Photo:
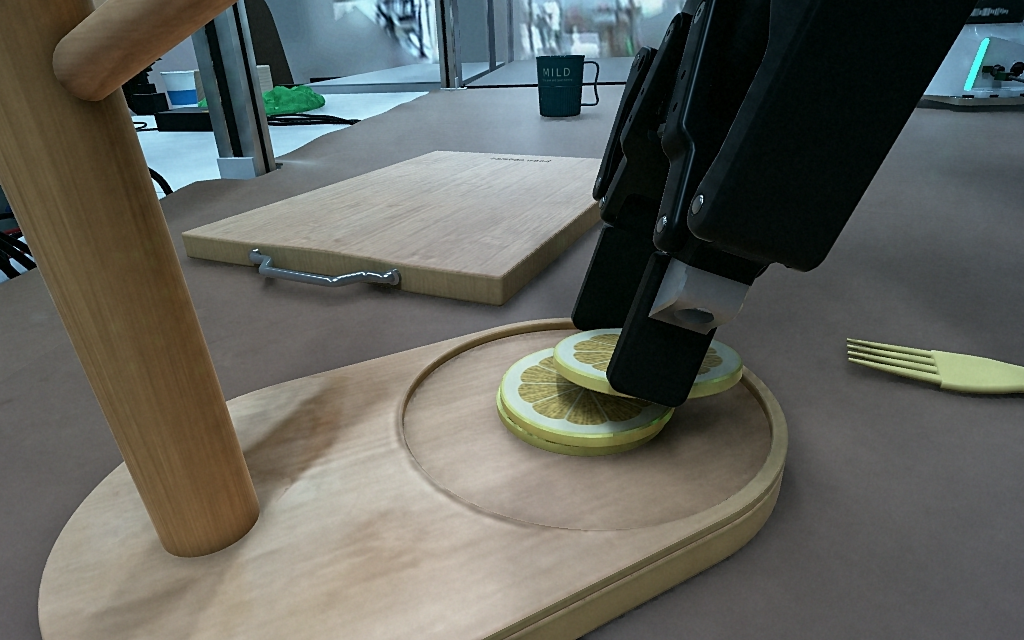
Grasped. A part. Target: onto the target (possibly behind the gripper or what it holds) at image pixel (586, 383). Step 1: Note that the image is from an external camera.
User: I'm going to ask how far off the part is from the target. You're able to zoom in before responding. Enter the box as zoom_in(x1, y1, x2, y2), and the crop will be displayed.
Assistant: zoom_in(300, 40, 900, 640)
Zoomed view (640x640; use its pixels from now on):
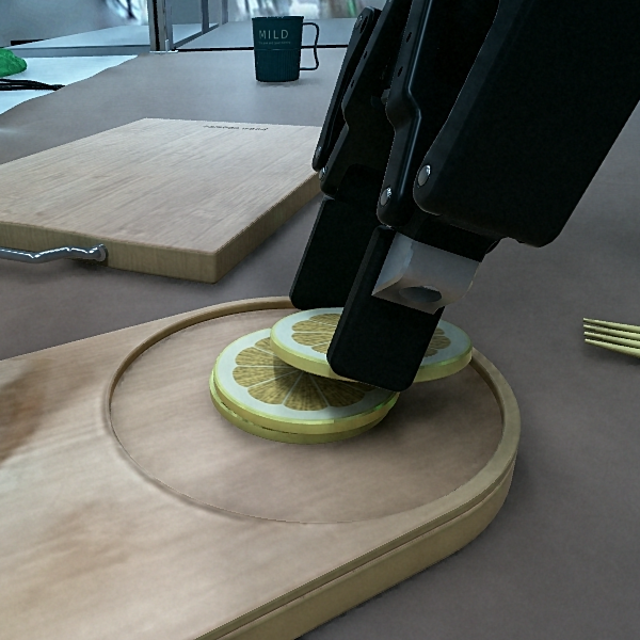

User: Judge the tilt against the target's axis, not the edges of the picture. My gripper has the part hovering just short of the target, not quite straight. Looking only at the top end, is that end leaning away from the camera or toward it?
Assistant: Away from the camera.

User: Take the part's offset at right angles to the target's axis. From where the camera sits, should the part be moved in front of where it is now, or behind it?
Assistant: behind

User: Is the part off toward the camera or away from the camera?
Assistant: toward the camera

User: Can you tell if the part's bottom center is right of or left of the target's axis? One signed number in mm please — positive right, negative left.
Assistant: 18.3

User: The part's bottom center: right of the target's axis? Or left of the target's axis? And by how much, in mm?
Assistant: right, 18.3 mm

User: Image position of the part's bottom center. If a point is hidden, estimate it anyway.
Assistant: [367, 346]

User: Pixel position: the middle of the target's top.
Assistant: [305, 366]

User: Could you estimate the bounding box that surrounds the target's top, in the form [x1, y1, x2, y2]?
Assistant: [212, 324, 401, 422]

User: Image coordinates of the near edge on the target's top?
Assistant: [298, 422]

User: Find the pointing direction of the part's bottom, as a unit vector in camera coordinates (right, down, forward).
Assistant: [0.01, 0.97, 0.26]

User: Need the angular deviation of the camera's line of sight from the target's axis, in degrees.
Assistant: 59°

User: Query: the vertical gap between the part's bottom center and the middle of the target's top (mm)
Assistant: 10.0 mm

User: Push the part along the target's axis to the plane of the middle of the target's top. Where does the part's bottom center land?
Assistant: [365, 375]
